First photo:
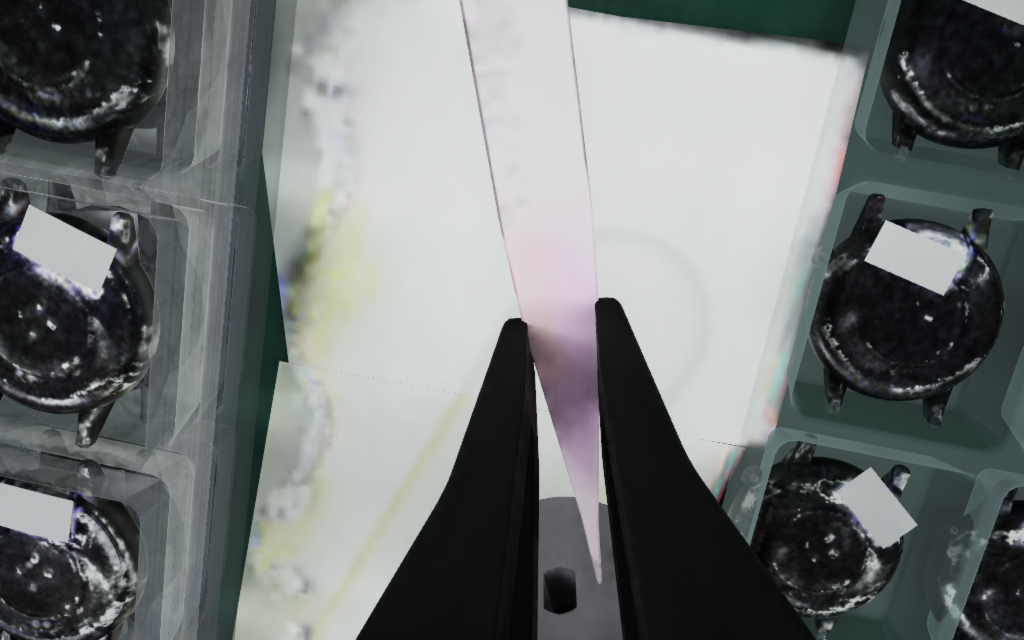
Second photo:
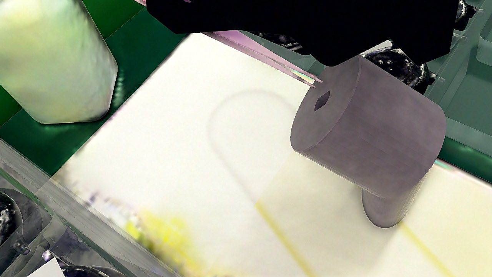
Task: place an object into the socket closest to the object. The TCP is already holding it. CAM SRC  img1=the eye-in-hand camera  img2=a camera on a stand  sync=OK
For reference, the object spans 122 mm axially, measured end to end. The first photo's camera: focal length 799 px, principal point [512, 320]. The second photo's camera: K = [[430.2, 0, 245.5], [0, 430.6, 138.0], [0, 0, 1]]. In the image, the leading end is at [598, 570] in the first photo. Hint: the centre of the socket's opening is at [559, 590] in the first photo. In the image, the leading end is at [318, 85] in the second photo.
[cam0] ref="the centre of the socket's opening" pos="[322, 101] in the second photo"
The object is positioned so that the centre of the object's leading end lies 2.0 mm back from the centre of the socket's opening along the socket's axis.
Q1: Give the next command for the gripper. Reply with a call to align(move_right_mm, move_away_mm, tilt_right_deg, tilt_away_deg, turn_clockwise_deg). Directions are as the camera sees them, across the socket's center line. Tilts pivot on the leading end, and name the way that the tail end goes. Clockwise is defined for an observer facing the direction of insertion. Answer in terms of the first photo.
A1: align(-8.7, -1.6, -1, -4, 0)
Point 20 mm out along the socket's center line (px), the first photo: [547, 543]
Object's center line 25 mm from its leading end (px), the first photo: [588, 500]
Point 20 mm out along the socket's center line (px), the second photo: [279, 75]
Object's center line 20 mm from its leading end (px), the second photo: [275, 61]
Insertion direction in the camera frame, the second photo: [0.85, 0.46, 0.24]
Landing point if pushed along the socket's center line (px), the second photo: [322, 87]
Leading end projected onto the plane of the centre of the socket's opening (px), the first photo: [599, 574]
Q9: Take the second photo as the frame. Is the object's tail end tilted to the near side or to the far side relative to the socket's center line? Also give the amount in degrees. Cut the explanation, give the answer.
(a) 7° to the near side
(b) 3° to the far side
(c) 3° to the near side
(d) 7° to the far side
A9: b
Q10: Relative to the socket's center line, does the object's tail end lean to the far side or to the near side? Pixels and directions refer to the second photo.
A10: Far side
